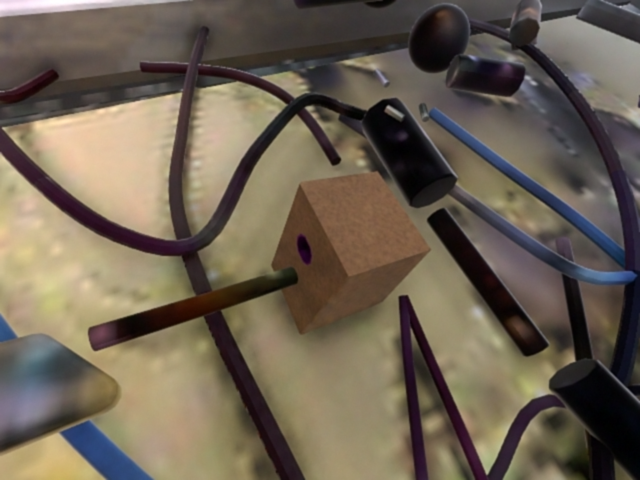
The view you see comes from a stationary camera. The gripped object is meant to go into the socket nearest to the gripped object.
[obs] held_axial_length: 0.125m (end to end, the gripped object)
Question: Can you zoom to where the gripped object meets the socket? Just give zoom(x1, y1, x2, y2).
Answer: zoom(190, 170, 370, 350)
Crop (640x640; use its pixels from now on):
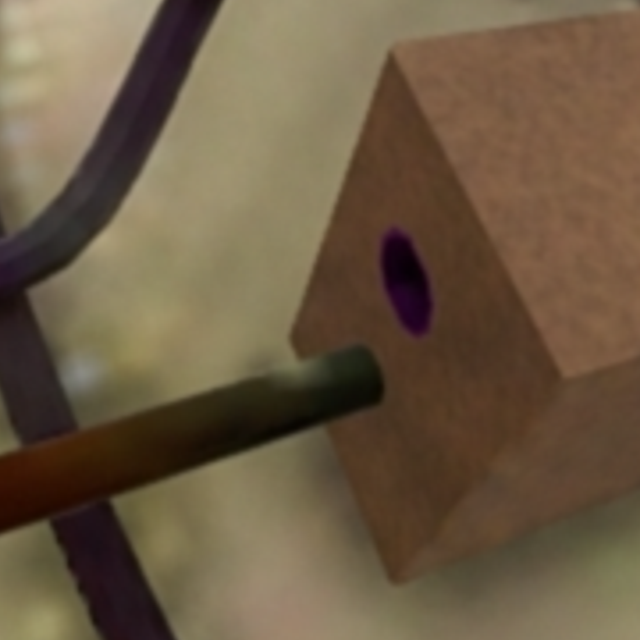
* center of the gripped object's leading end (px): (371, 374)
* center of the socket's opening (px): (405, 282)
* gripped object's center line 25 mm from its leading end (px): (30, 473)
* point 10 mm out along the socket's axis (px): (289, 312)
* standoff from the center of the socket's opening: 5.4 mm
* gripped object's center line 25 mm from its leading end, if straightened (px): (30, 474)
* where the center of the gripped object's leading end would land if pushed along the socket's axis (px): (431, 356)

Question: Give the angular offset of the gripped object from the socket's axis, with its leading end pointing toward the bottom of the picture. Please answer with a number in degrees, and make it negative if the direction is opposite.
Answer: 0

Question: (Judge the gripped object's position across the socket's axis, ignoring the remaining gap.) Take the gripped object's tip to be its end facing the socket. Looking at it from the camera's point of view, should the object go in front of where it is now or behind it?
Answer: behind

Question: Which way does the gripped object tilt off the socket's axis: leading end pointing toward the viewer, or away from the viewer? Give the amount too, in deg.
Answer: 0 deg

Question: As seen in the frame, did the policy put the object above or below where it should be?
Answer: Below

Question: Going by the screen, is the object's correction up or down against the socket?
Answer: The correction is up on the screen.
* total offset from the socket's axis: 6.4 mm
